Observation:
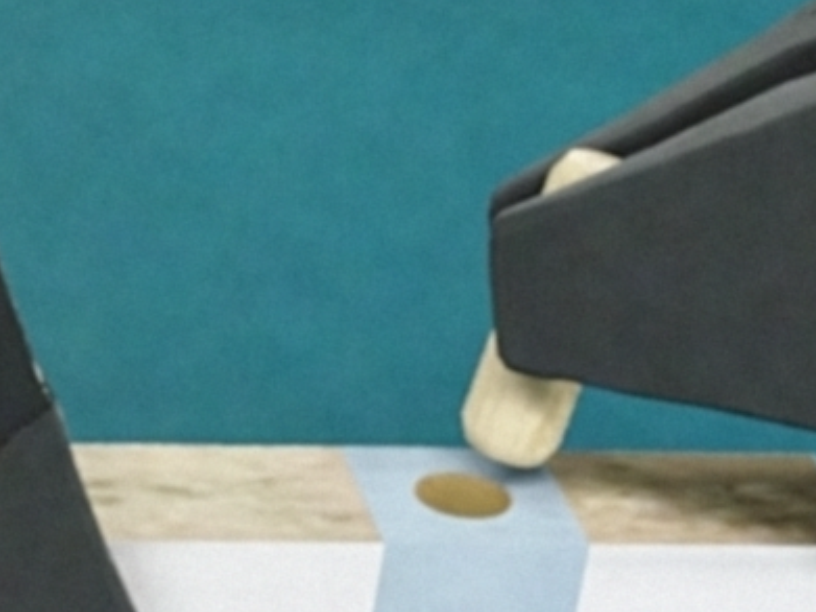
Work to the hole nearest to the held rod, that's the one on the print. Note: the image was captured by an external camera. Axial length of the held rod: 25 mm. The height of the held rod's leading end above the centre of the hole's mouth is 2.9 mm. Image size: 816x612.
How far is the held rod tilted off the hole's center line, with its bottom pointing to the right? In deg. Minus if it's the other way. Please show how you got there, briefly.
Bottom at (503, 447)
10 mm back along its center line: (545, 336)
If it were straight, that would be at (520, 335)
The difference has a component of 24.6 px to the right
At about 12.61 px/mm, that's 24.6 / 12.61 = 2.0 mm
Its top leans asin(2.0 / 10) = 12° that way, so its bottom points to the left
Answer: -12
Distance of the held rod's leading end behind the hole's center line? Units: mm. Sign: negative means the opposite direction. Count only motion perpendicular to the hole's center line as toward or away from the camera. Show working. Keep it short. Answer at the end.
Bottom at (503, 447), hole at (462, 496)
Gap along the axis ≈ 2.9 mm
Pushed straight in, it lands at (499, 479)
Its miss has a component of 21.7 px away from the viewer
Scale that way ≈ 5.64 px/mm
Offset = 21.7 / 5.64 = 3.8 mm
Answer: 3.8
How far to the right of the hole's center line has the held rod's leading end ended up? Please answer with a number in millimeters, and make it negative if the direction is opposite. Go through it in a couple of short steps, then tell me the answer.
Bottom at (503, 447), hole at (462, 496)
Gap along the axis ≈ 2.9 mm
Pushed straight in, it lands at (499, 479)
Its miss has a component of 33.7 px to the right
Scale that way ≈ 12.51 px/mm
Offset = 33.7 / 12.51 = 2.7 mm
Answer: 2.7
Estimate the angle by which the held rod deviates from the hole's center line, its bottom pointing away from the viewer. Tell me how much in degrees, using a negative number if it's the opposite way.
-6
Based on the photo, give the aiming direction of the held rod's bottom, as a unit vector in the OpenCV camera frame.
[-0.33, 0.87, 0.36]
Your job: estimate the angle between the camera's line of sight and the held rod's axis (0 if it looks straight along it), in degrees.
70°
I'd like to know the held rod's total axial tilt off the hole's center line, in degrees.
13°
